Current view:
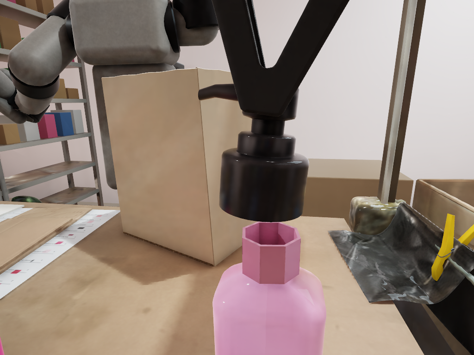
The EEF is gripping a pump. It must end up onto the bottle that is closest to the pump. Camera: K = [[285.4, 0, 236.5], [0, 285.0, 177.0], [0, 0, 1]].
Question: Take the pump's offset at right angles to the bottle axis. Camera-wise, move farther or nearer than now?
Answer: Farther
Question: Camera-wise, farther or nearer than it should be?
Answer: Nearer
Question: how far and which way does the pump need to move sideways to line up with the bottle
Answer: 4.7 mm right
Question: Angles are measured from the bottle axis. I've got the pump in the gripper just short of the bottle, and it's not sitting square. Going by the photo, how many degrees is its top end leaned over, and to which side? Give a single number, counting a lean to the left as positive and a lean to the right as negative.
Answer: -4.4°
